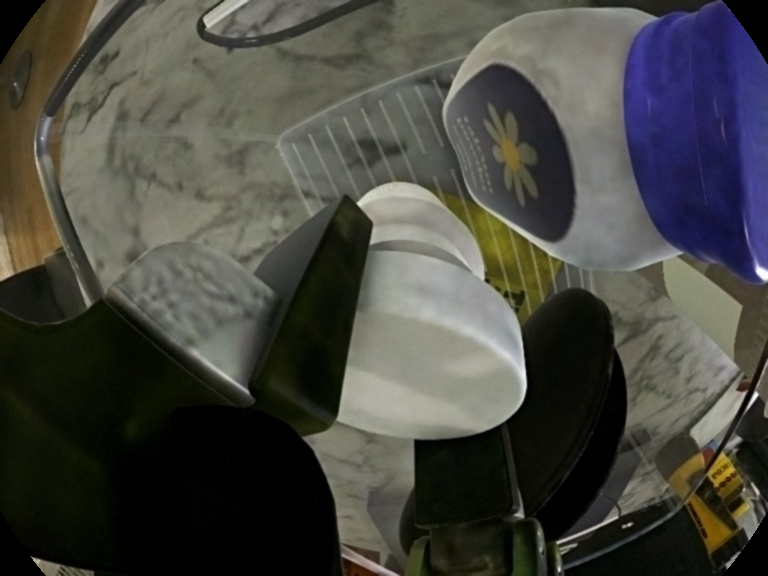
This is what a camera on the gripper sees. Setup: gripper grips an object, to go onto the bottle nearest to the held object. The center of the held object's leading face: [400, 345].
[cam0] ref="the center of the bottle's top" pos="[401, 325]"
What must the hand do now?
Swing the object's rear end 10° right and 20° toward the camera, pivoting on its leading end. Shift the object 0.19 cm away from the camera. Then push it straight on.
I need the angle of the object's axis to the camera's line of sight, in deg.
55°
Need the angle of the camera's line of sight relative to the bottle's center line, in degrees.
31°
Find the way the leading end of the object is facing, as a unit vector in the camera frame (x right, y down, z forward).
[0.20, -0.69, 0.70]
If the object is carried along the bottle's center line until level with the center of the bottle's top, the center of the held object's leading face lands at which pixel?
[400, 318]
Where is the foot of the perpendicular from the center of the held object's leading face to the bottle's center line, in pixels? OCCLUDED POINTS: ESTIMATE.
[401, 353]
